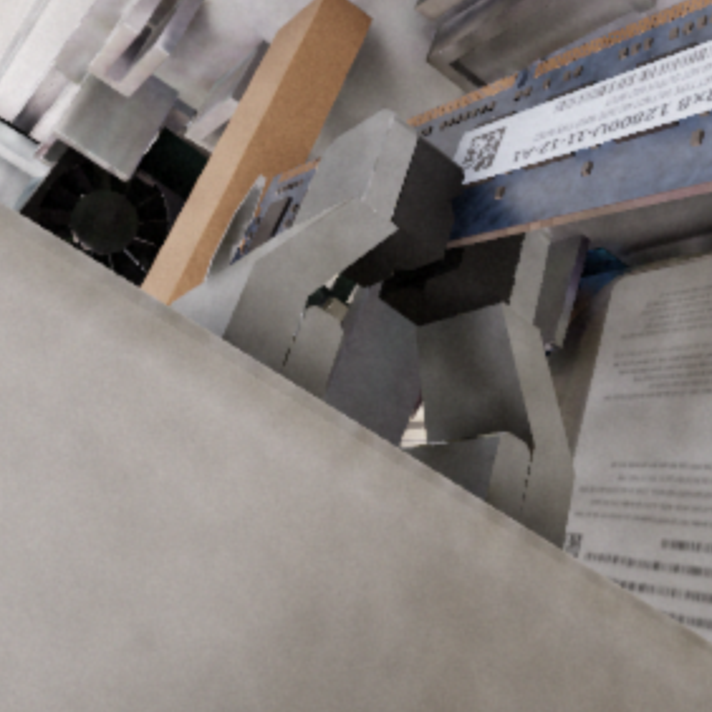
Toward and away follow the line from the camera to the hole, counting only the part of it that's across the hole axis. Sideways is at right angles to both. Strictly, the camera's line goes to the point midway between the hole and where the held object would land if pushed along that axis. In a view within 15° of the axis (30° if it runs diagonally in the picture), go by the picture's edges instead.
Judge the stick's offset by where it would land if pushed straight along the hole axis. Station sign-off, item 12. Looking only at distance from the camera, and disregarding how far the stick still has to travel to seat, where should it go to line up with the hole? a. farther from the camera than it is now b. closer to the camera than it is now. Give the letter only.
a
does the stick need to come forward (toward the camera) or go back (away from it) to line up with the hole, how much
back, 2 mm
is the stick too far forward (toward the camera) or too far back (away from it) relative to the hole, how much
too far forward, 2 mm
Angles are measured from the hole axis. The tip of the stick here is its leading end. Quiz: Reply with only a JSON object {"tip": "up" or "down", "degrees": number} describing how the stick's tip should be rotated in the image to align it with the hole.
{"tip": "down", "degrees": 4}
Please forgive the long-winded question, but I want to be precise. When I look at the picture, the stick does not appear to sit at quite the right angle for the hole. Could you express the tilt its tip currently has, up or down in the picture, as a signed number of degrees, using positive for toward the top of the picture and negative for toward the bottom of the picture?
+4°
